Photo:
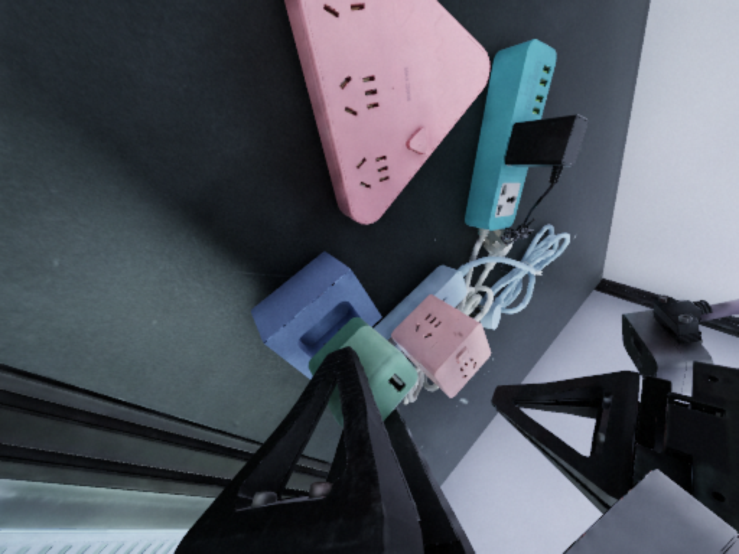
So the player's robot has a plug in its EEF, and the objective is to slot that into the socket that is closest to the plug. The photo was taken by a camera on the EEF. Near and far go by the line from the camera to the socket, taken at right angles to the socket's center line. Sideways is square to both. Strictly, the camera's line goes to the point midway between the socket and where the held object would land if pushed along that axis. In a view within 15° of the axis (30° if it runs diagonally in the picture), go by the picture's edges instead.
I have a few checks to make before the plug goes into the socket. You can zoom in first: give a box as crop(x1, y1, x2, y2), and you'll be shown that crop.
crop(220, 260, 440, 480)
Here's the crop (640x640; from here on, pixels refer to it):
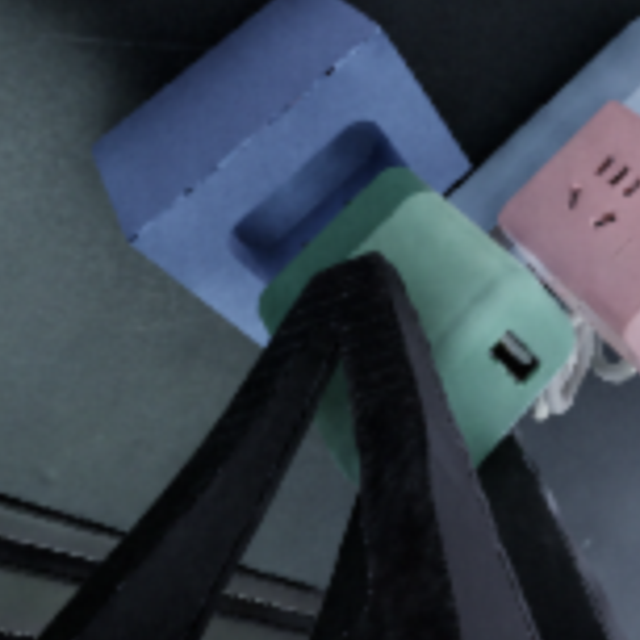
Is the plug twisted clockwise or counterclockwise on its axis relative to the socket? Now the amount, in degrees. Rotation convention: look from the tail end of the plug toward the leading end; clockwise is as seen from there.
Counterclockwise, 3 degrees
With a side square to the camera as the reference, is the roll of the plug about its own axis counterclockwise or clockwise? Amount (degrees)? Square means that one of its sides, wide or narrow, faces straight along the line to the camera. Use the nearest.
Counterclockwise, 5 degrees
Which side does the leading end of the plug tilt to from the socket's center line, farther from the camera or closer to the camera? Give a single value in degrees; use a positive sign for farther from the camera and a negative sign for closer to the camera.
7
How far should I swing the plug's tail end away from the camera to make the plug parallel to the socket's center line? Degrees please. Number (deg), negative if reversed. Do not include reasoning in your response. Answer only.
7
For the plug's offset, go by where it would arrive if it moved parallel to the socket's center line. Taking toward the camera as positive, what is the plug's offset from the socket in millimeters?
8.1 mm
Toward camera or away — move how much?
8.1 mm away from the camera.
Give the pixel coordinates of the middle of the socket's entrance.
(326, 209)
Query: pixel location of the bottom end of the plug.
(330, 226)
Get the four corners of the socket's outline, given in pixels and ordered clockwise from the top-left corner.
(215, 241), (366, 109), (420, 181), (287, 304)
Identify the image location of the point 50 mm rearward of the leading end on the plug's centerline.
(441, 363)
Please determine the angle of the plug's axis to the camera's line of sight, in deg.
37 degrees
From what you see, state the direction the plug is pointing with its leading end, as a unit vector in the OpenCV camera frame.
[-0.50, -0.26, 0.83]
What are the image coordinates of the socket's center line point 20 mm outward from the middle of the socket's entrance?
(363, 254)
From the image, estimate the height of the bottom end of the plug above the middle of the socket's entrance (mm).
14.3 mm
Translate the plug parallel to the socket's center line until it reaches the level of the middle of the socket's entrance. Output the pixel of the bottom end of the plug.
(304, 194)
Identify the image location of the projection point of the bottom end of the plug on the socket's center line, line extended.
(352, 241)
